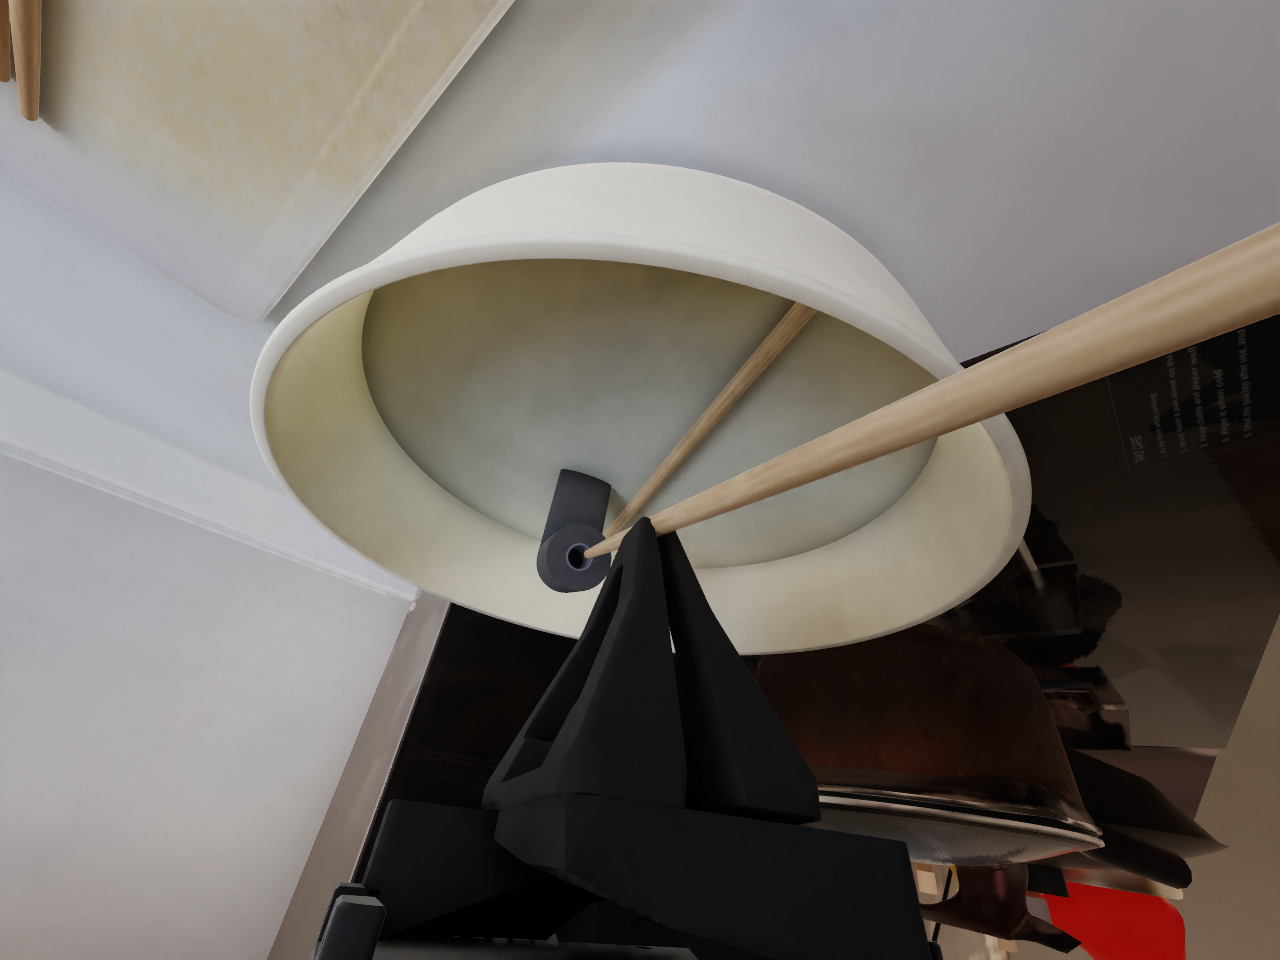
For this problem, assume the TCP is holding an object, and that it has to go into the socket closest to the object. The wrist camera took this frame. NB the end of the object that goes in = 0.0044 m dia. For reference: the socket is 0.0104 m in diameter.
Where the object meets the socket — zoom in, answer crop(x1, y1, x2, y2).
crop(530, 510, 630, 610)
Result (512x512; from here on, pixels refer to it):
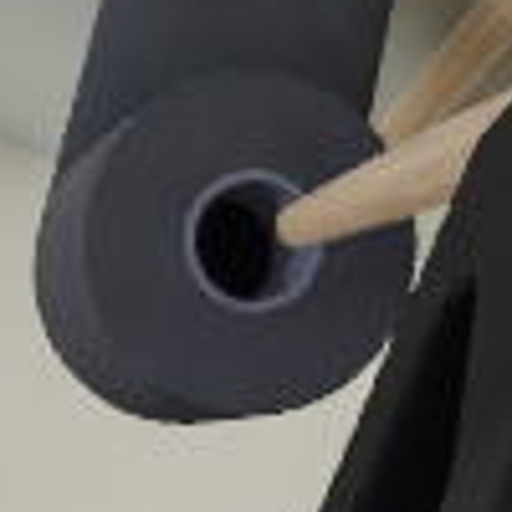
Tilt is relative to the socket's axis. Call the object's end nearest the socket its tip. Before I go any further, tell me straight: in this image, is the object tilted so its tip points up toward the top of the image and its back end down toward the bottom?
No
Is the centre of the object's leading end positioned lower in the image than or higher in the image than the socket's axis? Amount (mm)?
lower, 0.1 mm
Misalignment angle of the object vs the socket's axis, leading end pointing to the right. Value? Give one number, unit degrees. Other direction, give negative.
-4
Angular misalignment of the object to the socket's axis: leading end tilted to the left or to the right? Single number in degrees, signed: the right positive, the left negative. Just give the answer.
-4
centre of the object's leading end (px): [293, 227]
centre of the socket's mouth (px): [254, 240]
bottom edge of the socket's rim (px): [252, 302]
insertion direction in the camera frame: [-0.34, 0.23, 0.91]
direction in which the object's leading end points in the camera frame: [-0.40, 0.26, 0.88]
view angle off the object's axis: 19°
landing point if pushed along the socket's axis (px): [258, 241]
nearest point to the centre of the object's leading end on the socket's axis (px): [288, 226]
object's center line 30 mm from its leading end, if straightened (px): [394, 187]
